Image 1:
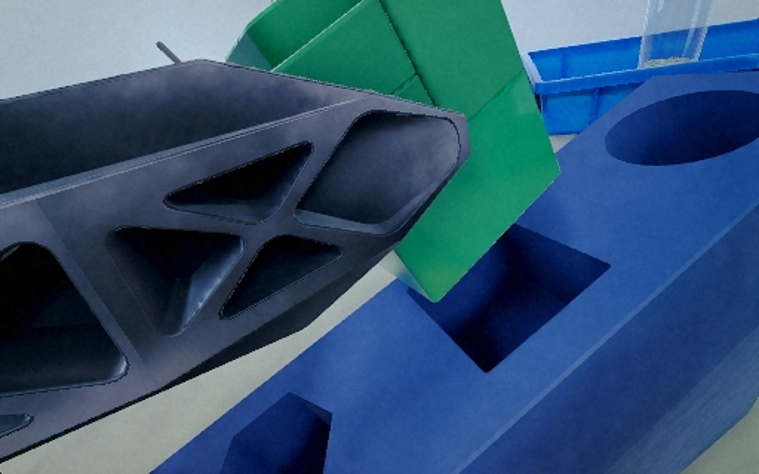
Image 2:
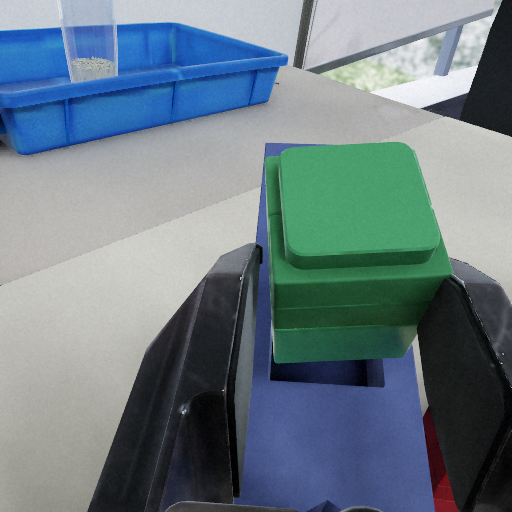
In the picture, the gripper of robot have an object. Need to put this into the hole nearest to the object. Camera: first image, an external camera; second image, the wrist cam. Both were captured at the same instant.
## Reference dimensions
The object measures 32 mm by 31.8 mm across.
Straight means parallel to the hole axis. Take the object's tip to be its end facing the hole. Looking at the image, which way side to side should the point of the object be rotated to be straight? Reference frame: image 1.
Left

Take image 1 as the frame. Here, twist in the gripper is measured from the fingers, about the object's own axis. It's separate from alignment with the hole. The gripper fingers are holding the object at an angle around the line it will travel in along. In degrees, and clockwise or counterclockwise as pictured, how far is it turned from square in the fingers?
6 degrees, counterclockwise

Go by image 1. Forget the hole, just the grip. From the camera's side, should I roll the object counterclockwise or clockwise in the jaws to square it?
clockwise

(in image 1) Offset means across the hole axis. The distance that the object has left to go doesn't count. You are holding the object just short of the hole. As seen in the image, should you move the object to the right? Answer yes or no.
Yes

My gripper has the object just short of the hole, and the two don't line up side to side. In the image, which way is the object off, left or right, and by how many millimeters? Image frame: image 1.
Left, 3.5 mm

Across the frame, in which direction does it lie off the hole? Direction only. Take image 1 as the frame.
left

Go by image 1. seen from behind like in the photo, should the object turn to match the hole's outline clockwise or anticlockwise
clockwise

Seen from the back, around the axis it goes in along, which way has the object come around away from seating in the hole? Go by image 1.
Counterclockwise

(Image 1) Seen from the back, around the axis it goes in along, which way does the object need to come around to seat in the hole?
Clockwise

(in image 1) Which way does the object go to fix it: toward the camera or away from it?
Away from the camera, 0.9 mm.
